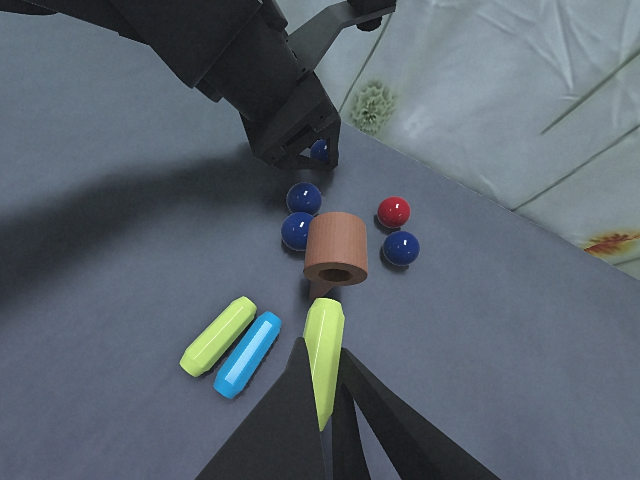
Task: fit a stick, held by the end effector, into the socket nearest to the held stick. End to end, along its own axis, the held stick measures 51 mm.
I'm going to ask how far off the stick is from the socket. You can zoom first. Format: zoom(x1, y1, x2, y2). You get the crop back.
zoom(240, 250, 450, 460)
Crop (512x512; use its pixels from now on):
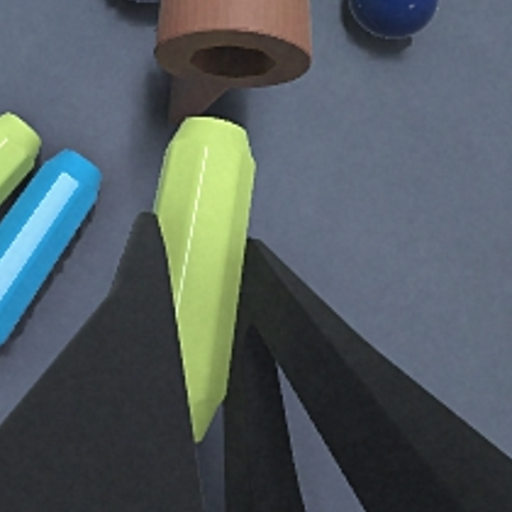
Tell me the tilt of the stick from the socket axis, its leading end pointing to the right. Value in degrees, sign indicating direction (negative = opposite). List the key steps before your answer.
Leading end at (215, 126)
30 mm back along its center line: (188, 283)
If it were straight, that would be at (206, 286)
The difference has a component of 18.3 px to the left
At about 5.3 px/mm, that's 18.3 / 5.3 = 3.5 mm
Its rear end leans asin(3.5 / 30) = 7° that way, so its leading end points to the right
Answer: 7
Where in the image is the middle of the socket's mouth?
(232, 62)
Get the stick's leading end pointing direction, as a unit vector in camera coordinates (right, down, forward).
[0.19, -0.84, 0.50]
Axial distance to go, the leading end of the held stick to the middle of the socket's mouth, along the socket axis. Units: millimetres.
16.0 mm
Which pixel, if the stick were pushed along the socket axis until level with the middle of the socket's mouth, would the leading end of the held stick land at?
(219, 57)
